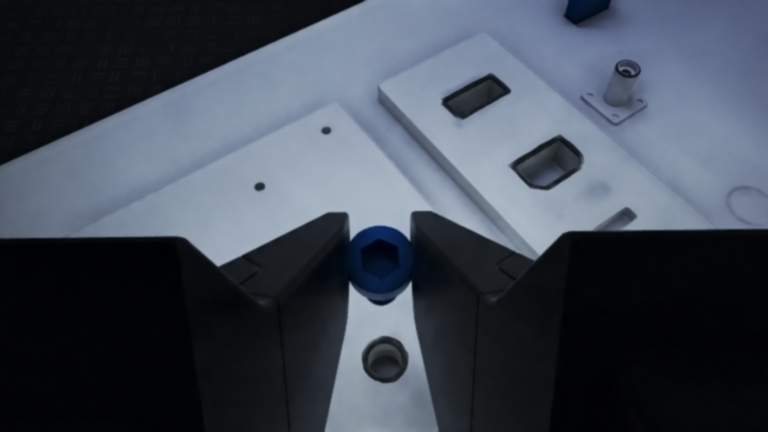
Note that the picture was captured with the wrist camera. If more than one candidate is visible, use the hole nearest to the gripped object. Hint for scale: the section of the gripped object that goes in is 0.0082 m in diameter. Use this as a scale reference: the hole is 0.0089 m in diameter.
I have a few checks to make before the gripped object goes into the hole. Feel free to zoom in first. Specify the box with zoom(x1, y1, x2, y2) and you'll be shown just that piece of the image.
zoom(210, 152, 490, 432)
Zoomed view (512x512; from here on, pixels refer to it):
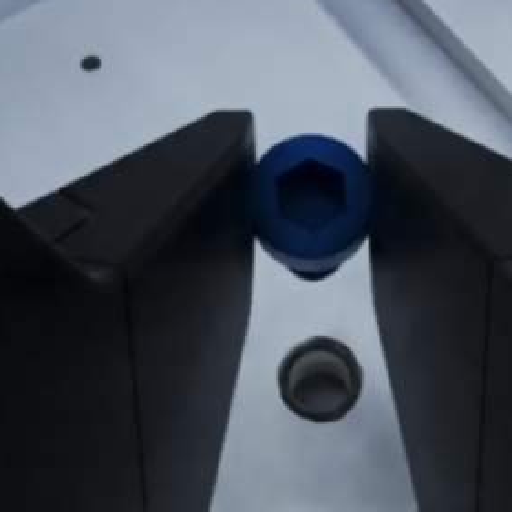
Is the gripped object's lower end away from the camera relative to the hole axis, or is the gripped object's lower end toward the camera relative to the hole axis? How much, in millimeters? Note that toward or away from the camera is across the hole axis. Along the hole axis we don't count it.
Away, 6.3 mm
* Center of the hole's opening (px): (319, 378)
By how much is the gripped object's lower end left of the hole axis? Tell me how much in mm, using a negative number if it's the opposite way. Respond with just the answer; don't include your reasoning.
0.2
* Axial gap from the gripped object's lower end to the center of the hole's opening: 30.2 mm
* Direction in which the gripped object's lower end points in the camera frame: [0.00, 0.30, 0.95]
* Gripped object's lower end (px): (312, 247)
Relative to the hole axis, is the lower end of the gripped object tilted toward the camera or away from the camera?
Away
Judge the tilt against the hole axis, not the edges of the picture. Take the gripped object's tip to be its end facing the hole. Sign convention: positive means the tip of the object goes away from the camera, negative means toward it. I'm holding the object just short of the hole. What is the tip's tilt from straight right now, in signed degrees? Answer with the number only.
15
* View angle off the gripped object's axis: 11°
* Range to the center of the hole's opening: 16.0 cm
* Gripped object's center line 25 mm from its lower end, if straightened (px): (307, 142)
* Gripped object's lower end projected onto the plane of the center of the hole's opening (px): (316, 337)
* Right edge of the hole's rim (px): (351, 377)
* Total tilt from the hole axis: 15°
